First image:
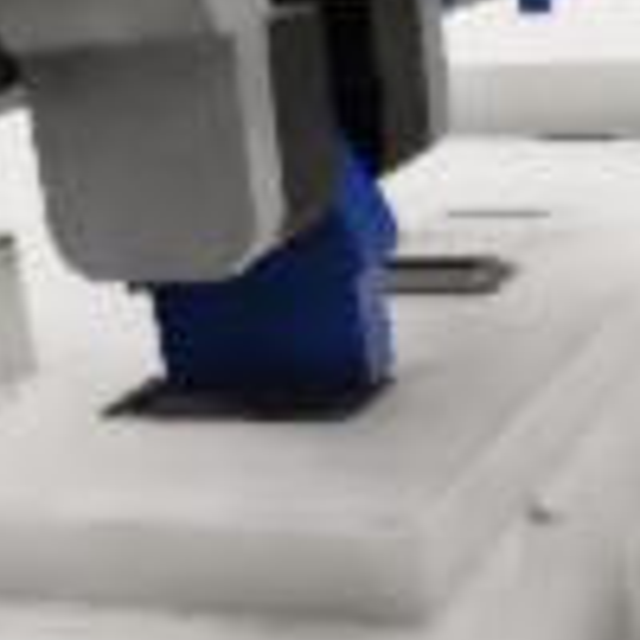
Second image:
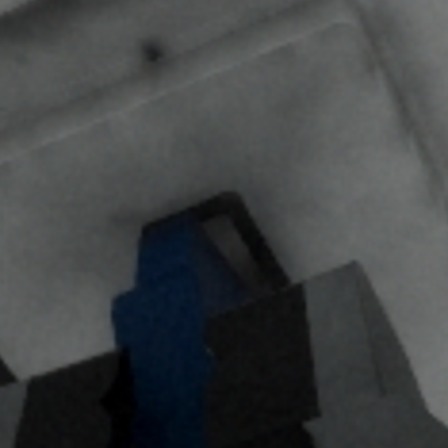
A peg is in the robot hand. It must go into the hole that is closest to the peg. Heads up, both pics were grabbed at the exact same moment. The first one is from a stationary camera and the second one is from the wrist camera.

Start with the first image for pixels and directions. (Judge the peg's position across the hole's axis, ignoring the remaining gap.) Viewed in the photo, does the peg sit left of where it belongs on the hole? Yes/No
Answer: No
